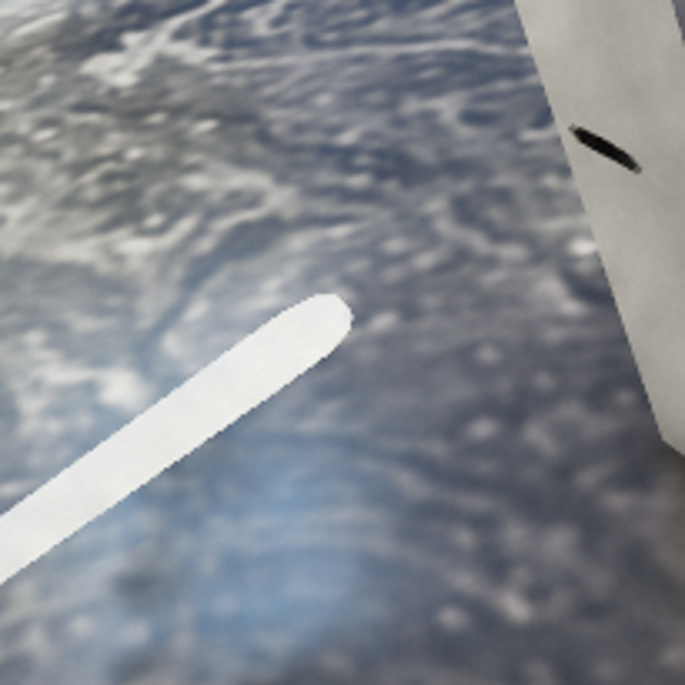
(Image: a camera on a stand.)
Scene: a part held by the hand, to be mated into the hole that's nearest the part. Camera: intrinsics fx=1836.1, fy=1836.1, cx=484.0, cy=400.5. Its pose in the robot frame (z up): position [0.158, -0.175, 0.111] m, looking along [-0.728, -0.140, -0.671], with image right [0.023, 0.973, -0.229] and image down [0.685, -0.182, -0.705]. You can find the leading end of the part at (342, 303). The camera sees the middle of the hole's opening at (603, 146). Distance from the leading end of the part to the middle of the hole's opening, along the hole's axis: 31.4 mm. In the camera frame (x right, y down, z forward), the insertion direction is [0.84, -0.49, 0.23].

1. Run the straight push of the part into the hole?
No. Tilt the part's rear end 7° up in the image and 3° closer to the camera, pivoting on its leading end. Shift the part 1 mm up in the image and 5 mm closer to the camera. Then slide it straight in.
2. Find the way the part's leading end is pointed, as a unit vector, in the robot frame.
[-0.51, 0.85, 0.13]
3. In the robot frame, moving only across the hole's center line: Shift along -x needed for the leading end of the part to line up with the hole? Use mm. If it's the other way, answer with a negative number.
-3
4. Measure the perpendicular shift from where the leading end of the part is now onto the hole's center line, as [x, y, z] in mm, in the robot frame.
[3.1, 1.7, 4.2]
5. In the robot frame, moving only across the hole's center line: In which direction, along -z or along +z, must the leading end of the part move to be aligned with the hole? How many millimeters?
4 mm +z
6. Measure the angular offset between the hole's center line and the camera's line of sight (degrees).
70
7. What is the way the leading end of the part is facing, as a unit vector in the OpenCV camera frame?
[0.79, -0.59, 0.16]
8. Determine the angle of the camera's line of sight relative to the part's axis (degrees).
82
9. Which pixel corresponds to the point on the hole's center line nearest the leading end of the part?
(346, 289)
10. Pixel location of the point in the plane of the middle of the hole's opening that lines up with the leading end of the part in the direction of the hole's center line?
(593, 164)
